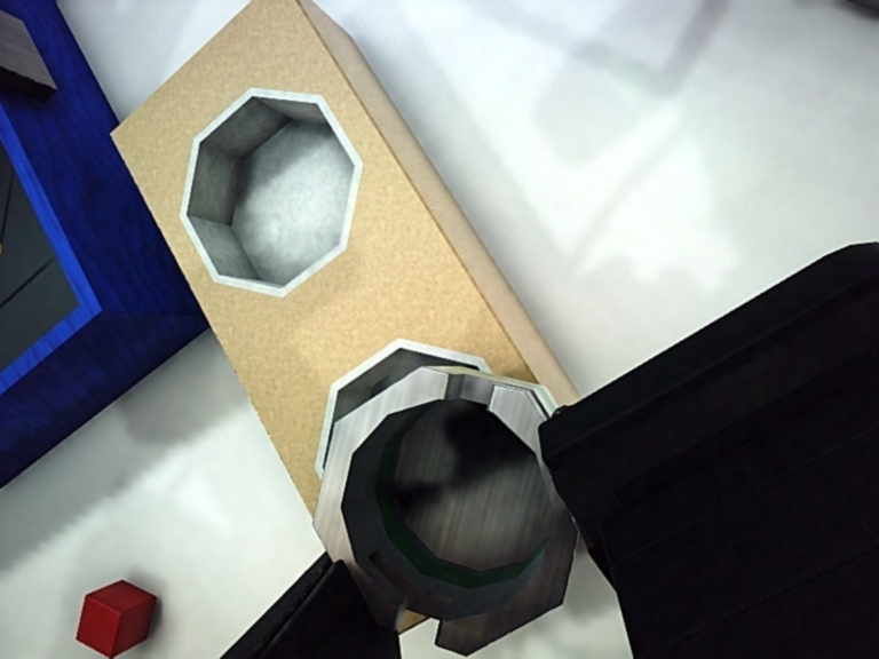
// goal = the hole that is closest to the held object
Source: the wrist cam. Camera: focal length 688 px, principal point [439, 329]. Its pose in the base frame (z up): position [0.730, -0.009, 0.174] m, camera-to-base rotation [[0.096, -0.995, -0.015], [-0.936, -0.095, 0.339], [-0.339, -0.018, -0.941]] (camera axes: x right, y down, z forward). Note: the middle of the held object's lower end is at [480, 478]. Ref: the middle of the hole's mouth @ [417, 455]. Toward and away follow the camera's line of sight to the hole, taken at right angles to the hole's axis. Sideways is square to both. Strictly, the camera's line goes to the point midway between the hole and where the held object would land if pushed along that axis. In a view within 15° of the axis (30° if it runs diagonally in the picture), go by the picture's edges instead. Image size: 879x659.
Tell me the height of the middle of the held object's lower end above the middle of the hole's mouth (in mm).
7.0
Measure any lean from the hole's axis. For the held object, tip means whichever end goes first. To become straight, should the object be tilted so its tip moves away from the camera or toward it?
It should be tilted so its tip moves toward the camera.
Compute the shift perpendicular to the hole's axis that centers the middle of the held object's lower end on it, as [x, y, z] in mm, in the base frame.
[1.1, 16.3, 0.0]
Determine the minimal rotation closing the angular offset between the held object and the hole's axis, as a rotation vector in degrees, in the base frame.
[-5, -2, 0]
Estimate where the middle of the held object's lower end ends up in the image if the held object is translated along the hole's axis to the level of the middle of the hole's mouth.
[489, 472]
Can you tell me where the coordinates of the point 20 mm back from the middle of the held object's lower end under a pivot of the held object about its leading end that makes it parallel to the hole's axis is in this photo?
[447, 500]
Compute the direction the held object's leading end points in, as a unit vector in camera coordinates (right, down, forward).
[0.25, 0.05, 0.97]
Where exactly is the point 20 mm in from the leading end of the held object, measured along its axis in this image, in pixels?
[457, 497]
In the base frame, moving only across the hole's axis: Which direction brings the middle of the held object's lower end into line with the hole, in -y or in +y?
+y
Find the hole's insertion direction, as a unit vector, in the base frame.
[0.00, 0.00, -1.00]
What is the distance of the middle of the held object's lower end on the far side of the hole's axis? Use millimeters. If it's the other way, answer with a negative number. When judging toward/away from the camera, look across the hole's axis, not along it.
-12.9
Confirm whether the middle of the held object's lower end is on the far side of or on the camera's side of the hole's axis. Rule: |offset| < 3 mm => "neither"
camera's side
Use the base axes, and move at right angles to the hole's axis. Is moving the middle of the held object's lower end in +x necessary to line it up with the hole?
yes
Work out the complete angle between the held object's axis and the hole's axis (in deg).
5
